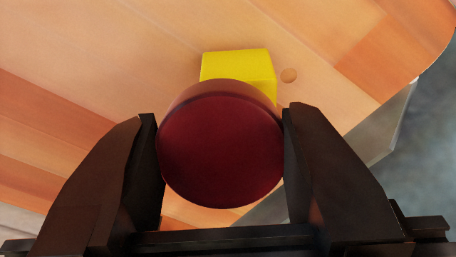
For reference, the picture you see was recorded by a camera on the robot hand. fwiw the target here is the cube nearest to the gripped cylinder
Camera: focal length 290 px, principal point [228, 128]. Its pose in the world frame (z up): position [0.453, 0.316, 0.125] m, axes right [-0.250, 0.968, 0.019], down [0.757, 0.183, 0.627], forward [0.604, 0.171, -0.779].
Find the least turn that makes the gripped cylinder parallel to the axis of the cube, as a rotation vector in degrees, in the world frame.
[-5, 13, 0]
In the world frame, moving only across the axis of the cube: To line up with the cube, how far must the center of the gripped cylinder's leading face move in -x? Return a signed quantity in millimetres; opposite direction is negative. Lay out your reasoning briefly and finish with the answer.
Move right ≈ 6.8 mm, along [-0.29, 0.96, 0.00]
Move away from the camera ≈ 2.1 mm, along [0.96, 0.29, 0.00]
x: 6.8 × -0.29 + 2.1 × 0.96 = 0.0 mm
So: 0.0
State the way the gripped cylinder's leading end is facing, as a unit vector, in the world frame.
[0.22, 0.08, -0.97]
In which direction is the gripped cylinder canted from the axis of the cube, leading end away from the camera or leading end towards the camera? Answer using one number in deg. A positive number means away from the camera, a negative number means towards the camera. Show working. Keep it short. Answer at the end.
Leading end at [222, 134]
10 mm back along its center line: [222, 147]
If it were straight, that would be at [222, 153]
The difference has a component of 5.1 px towards the camera
At about 2.22 px/mm, that's 5.1 / 2.22 = 2.3 mm
Its rear end leans asin(2.3 / 10) = 13° that way, so its leading end points away from the camera
So: 13
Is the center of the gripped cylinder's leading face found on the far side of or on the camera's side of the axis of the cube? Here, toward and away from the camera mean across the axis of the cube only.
Camera's side
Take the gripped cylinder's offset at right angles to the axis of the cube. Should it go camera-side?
No.
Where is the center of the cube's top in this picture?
[239, 113]
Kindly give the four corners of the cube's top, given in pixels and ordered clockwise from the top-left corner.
[198, 84], [278, 79], [274, 138], [207, 142]
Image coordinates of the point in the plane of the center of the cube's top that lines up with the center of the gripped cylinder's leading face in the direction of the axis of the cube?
[222, 110]
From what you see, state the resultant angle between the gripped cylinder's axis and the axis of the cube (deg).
13 degrees
